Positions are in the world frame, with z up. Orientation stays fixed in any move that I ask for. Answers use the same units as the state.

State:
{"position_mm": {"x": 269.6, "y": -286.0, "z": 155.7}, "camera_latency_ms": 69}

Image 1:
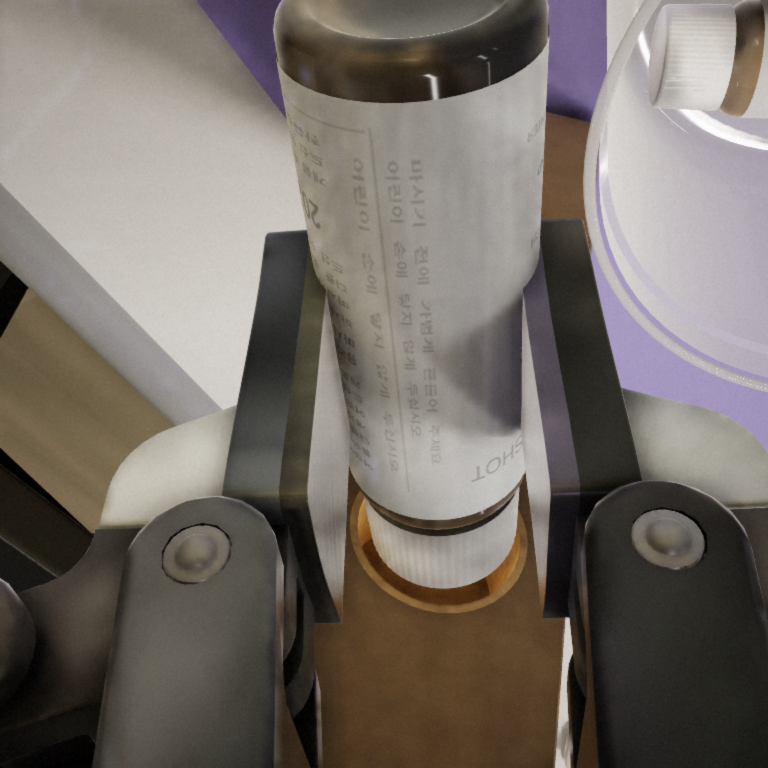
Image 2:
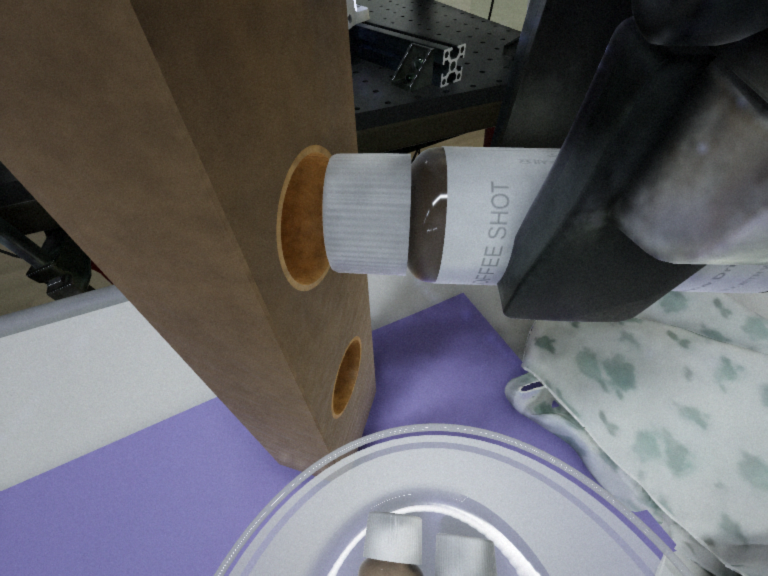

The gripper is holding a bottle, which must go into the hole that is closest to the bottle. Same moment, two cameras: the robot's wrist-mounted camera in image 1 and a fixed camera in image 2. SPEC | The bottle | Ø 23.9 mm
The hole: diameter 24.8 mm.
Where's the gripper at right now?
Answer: {"x": 269.6, "y": -286.0, "z": 155.7}

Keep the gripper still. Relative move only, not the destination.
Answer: {"x": 0.0, "y": 0.0, "z": 0.0}
